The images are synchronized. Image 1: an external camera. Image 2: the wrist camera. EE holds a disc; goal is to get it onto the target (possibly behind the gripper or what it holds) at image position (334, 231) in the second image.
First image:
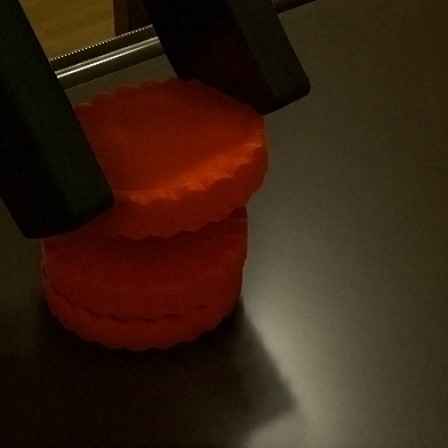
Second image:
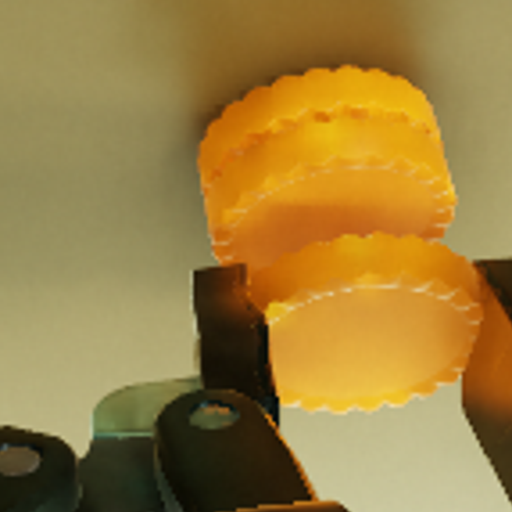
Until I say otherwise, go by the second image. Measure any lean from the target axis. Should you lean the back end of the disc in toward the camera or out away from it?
away
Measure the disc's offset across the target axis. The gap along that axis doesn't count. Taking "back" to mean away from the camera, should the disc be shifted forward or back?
forward
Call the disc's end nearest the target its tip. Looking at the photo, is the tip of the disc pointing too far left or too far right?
It's pointing too far right.
